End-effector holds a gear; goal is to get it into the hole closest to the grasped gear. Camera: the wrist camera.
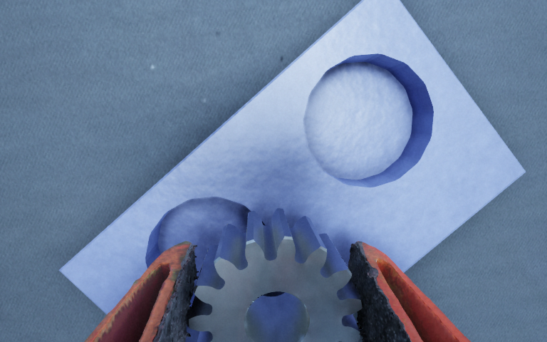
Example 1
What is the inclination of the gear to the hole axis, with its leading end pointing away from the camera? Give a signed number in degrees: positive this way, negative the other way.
0
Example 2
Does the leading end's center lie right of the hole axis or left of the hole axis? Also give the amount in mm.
right, 20.2 mm
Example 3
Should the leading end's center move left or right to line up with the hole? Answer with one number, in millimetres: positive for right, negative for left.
-20.2
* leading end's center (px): [271, 273]
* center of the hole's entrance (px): [211, 259]
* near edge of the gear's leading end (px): [279, 207]
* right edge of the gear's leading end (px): [338, 278]
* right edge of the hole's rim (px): [274, 264]
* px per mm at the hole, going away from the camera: 2.8
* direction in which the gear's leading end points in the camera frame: [-0.05, -0.16, 0.99]
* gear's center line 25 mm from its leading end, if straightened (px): [277, 320]
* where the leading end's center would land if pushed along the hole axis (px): [269, 258]
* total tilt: 0°
